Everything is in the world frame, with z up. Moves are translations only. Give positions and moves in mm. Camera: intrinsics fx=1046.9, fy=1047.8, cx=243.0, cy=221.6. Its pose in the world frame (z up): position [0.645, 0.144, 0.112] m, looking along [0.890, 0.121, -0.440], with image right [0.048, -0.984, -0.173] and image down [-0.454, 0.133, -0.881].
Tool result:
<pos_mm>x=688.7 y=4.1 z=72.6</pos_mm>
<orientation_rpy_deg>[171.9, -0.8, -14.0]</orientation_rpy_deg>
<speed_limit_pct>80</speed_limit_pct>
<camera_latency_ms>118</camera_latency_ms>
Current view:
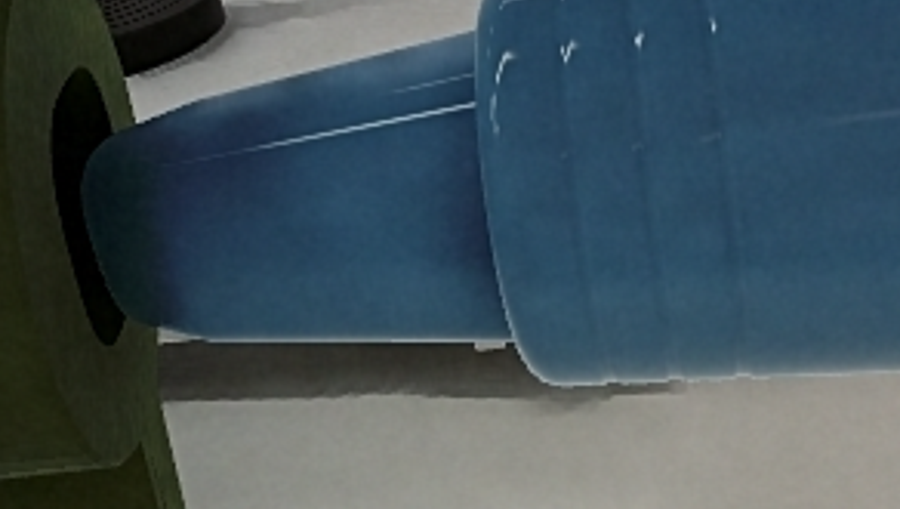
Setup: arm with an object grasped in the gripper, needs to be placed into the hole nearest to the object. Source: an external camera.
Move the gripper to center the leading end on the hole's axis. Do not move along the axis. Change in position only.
x=0.6 y=0.0 z=2.5
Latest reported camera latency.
118 ms
